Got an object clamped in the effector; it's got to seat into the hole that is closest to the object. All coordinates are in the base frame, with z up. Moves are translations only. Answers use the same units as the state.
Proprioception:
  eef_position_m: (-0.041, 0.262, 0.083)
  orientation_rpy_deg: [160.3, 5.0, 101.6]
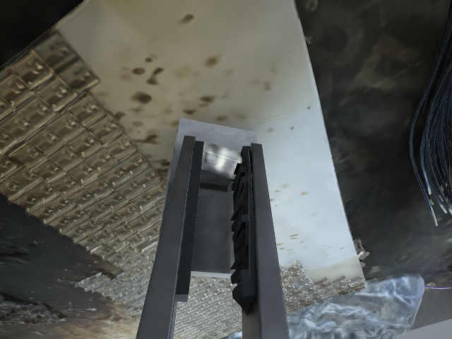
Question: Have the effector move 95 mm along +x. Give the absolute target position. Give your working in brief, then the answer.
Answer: Now at (-0.041, 0.262, 0.083)
Move by (0.095, 0.000, 0.000)
x: -0.041 + 0.095 = 0.054
y: 0.262 + 0.000 = 0.262
z: 0.083 + 0.000 = 0.083
=> (0.054, 0.262, 0.083)
